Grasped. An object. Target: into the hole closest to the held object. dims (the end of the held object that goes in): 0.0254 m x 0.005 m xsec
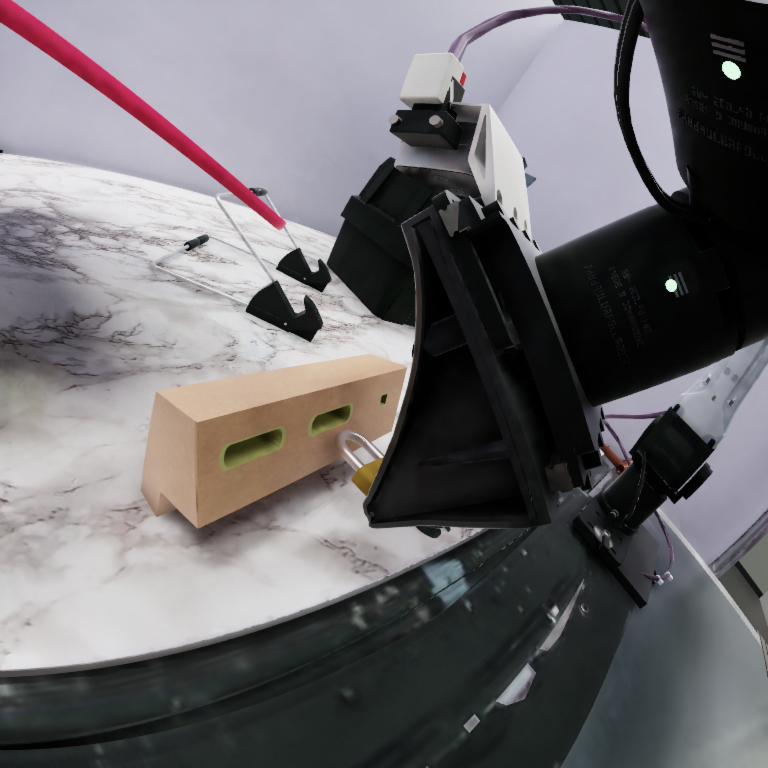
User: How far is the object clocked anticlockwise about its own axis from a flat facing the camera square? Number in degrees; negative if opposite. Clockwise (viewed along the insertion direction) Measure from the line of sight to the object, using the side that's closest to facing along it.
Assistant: 30
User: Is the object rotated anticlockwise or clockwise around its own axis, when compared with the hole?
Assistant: clockwise
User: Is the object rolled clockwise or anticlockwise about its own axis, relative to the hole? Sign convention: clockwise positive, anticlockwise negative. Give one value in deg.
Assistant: 7
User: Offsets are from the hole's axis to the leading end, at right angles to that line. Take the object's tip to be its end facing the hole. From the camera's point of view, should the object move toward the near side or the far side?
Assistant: Toward the near side.
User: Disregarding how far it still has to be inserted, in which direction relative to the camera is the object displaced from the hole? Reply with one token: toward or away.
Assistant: away
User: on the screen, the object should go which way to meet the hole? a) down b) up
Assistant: b
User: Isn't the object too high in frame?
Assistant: No
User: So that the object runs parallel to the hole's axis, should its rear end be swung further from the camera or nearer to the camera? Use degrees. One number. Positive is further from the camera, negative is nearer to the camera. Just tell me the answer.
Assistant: -8
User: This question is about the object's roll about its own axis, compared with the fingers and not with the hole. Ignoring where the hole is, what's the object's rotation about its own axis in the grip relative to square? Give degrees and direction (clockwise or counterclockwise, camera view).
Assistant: 9° clockwise
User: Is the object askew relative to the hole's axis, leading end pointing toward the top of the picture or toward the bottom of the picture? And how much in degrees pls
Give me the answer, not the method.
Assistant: 19° up
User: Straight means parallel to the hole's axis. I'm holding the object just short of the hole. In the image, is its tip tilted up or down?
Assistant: Up
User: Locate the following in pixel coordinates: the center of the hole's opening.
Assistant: (332, 419)
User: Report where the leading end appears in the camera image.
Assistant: (340, 431)
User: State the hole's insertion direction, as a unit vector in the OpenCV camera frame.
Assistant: [-0.84, -0.33, 0.43]
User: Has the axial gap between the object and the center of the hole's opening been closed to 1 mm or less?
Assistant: yes
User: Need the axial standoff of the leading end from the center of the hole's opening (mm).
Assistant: 0
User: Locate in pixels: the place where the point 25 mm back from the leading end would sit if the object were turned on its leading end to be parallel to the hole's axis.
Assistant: (382, 451)
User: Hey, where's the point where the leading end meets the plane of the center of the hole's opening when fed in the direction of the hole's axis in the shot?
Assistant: (340, 431)
